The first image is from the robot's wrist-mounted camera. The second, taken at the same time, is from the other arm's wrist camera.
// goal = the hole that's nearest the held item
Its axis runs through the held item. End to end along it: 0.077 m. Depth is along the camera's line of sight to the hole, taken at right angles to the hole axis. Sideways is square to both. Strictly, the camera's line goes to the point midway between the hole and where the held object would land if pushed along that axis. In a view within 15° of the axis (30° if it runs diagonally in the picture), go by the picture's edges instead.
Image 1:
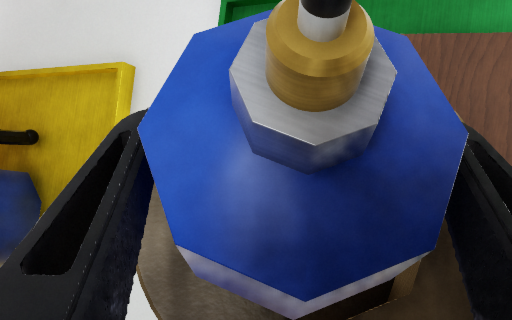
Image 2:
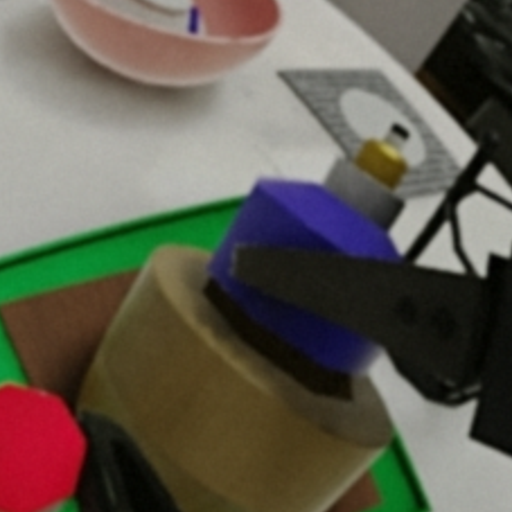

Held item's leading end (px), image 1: [291, 187]
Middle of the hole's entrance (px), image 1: [316, 203]
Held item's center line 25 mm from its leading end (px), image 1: [298, 148]
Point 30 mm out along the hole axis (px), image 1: [330, 166]
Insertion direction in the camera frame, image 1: [0.00, 0.37, 0.93]
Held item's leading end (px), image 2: [288, 310]
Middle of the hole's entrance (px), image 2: [282, 333]
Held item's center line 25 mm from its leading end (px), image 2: [326, 253]
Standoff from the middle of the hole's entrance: 11 mm
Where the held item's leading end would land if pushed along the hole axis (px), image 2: [272, 333]
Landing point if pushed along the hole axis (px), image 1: [289, 198]
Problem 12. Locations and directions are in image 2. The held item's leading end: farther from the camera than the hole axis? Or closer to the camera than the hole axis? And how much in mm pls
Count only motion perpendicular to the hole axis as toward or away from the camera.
7 mm closer
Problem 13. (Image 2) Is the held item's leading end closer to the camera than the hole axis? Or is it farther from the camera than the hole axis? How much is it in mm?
7 mm closer
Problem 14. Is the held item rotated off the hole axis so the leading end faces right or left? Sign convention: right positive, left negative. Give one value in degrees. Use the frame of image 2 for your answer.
2
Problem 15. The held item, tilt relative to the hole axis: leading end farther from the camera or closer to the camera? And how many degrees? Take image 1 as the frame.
2° closer
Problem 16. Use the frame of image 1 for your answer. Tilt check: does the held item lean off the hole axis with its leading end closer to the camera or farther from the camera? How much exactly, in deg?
2° closer
